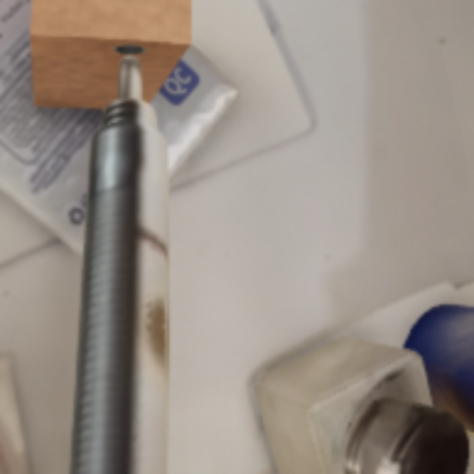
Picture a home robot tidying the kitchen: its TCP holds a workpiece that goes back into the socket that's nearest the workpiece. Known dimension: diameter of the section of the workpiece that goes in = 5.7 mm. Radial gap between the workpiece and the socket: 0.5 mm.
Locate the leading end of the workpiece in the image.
[130, 63]
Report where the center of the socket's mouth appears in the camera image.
[129, 49]
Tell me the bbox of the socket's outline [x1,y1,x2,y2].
[115, 45, 143, 54]
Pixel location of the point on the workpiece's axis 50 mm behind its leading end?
[126, 241]
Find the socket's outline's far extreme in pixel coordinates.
[129, 54]
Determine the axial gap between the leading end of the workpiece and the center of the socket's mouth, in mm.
4.6 mm
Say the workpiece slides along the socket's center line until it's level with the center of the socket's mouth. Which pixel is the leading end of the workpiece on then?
[130, 45]
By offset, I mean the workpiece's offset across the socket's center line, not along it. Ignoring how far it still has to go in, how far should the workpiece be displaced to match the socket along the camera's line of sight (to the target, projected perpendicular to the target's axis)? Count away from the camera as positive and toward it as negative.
+3.3 mm
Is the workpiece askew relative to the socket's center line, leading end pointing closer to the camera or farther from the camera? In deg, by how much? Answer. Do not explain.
Farther, 28 deg
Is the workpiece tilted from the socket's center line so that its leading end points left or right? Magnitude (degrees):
0 deg
